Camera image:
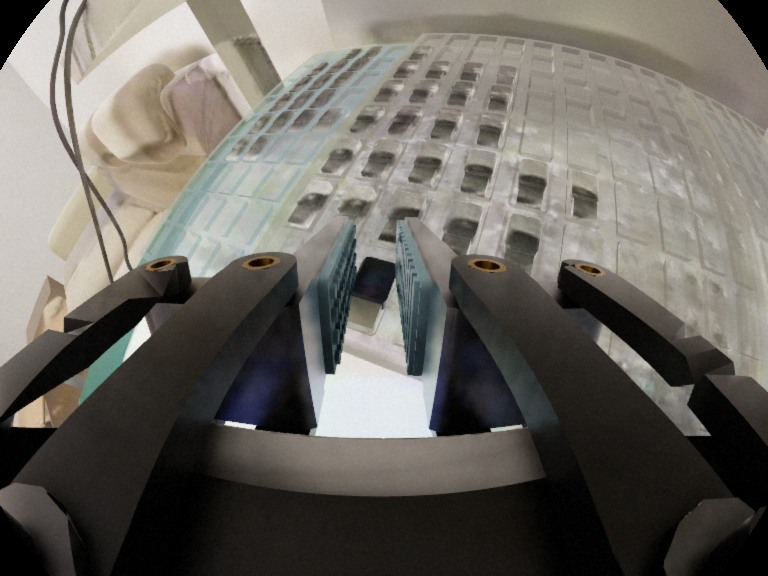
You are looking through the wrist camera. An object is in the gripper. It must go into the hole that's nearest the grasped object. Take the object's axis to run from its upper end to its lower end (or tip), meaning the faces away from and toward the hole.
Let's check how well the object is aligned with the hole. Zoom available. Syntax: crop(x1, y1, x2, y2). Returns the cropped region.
crop(260, 240, 430, 410)
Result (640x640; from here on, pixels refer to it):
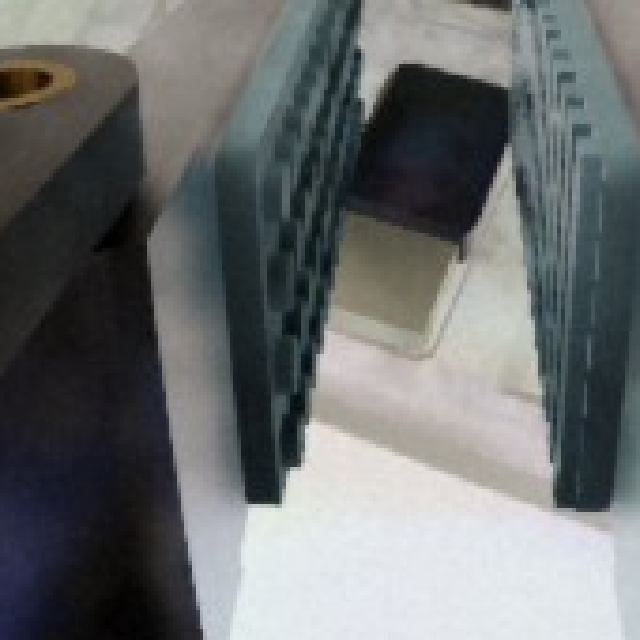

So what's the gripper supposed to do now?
Swing the object's upper end 14° left and 6° down in the image, pivoting on its lower end. Turn it 6° clockwise, as seen from its upper end. Move the object 2 mm left and 5 mm up in the image. Then guide it straight in.

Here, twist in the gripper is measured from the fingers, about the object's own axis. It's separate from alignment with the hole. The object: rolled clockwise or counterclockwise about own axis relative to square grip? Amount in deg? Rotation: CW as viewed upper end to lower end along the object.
Clockwise, 18°

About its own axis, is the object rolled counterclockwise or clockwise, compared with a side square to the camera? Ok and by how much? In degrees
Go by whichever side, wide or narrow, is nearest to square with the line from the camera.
Clockwise, 22°

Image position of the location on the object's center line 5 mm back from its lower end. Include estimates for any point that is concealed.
[414, 192]

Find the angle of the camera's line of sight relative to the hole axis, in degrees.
30°

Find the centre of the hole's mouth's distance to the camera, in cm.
12.5 cm

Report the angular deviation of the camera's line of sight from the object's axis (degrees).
30°

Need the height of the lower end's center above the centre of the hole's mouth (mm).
5 mm

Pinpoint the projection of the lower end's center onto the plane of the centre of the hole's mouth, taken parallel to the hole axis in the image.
[428, 236]

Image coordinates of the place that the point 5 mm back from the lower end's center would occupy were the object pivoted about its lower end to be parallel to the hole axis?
[401, 197]
